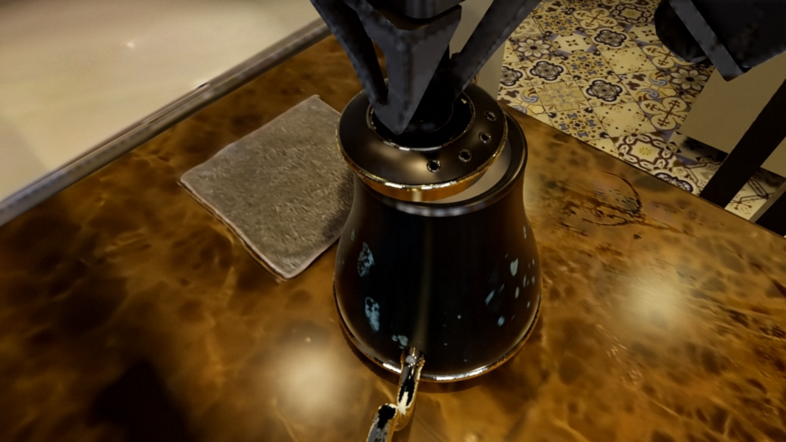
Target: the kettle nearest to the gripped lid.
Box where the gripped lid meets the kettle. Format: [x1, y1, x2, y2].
[220, 0, 590, 370]
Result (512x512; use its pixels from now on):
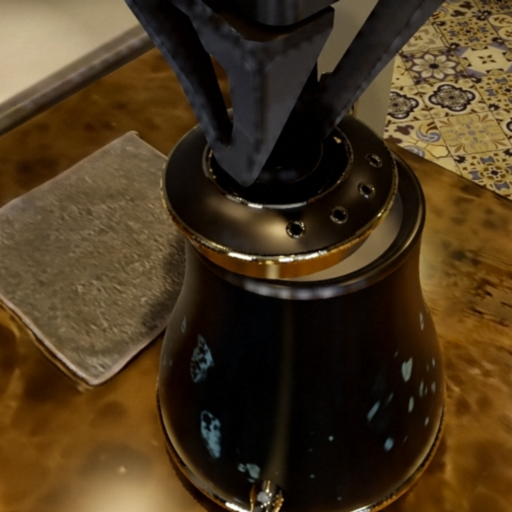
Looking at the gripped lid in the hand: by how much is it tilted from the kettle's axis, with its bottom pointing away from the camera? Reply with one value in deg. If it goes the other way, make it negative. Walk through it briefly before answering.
If it were straight, the gripped lid would be seen about 47° from end-on
It's seen about 46° from end-on
Its rear end leans 47 - 46 = 1° nearer to the camera, so its bottom points further from the camera
Answer: +1
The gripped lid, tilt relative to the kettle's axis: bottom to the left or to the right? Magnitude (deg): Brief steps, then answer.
Bottom at (278, 203)
20 mm back along its center line: (277, 159)
If it were straight, that would be at (276, 159)
The difference has a component of 0.1 px to the right
At about 3.04 px/mm, that's 0.1 / 3.04 = 0.0 mm
Its rear end leans asin(0.0 / 20) = 0° that way
Answer: 0°
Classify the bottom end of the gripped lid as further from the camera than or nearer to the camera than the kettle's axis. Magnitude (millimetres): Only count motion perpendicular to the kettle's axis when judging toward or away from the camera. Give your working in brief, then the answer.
Bottom at (278, 203), kettle at (301, 196)
Gap along the axis ≈ 7.8 mm
Pushed straight in, it lands at (278, 219)
Its miss has a component of 22.6 px nearer to the camera
Scale that way ≈ 1.89 px/mm
Offset = 22.6 / 1.89 = 12.0 mm
Answer: 12.0 mm nearer
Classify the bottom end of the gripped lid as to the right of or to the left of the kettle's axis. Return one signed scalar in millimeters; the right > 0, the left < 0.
-8.6
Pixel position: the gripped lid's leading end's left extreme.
(180, 205)
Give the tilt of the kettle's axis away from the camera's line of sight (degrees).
47
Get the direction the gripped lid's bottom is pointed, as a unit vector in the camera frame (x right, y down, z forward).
[0.07, 0.60, 0.80]
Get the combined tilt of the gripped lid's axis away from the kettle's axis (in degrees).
0
